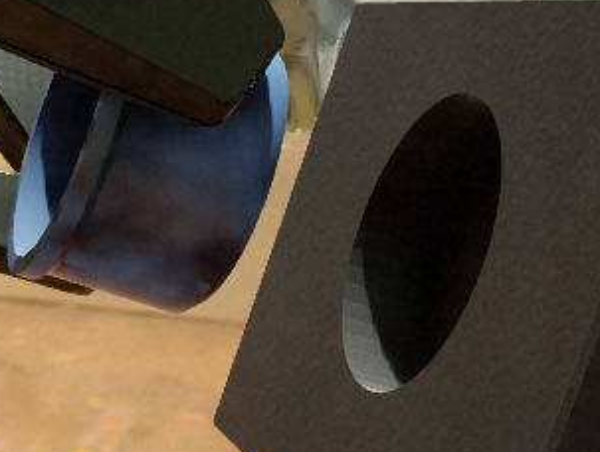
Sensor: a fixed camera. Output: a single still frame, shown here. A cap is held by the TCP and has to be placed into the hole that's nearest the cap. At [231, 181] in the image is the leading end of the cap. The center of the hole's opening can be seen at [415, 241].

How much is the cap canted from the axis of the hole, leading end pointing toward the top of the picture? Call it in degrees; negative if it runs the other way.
-0.6
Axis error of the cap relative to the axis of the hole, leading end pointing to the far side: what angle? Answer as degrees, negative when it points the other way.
+0.1
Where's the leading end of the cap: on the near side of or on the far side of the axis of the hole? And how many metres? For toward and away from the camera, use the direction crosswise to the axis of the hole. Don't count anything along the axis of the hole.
Far side, 0.0065 m
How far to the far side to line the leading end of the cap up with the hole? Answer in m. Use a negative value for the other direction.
-0.0065
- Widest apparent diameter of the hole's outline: 313 px
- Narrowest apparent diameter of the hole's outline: 129 px
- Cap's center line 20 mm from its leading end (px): [62, 120]
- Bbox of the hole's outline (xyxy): [342, 92, 501, 392]
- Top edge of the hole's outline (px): [467, 92]
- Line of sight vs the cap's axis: 73.0°
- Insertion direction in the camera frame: [0.88, 0.27, 0.40]
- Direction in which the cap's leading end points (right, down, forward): [0.87, 0.28, 0.40]
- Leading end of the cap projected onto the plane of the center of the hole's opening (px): [392, 236]
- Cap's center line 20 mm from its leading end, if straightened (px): [61, 121]
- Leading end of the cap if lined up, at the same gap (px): [249, 183]
